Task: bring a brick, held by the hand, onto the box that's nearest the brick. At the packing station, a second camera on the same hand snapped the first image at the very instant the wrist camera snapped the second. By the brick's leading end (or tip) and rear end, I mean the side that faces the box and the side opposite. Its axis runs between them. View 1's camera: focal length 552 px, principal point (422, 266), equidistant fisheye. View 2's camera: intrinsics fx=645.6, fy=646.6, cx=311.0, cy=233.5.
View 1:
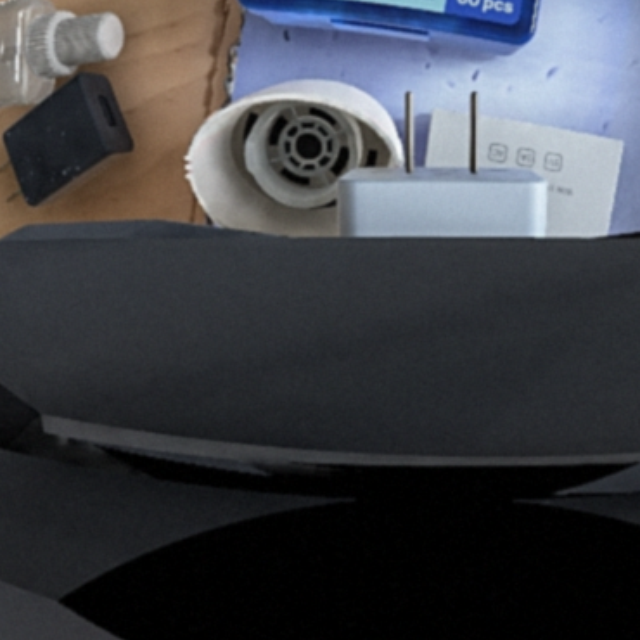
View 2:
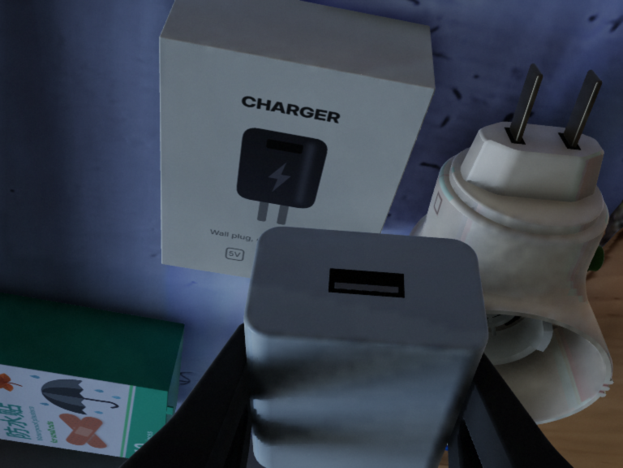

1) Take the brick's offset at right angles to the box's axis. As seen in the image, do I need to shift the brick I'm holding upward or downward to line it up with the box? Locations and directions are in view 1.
downward
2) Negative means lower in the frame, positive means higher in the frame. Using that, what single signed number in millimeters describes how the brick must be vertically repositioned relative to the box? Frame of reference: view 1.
-1 mm
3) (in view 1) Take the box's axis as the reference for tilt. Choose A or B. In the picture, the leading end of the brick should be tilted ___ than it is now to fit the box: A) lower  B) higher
A
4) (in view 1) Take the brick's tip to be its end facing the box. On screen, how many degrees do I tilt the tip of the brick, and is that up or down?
2.6°, down
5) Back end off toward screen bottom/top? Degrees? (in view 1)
Toward screen bottom, 2.6°
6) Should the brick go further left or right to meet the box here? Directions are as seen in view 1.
right
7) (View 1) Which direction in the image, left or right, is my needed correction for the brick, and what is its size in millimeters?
Right, 20 mm
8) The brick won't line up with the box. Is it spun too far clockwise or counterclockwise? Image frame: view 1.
It's spun 8.1° too far counterclockwise.
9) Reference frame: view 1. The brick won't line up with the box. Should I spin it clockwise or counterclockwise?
Spin it 8.1° clockwise.
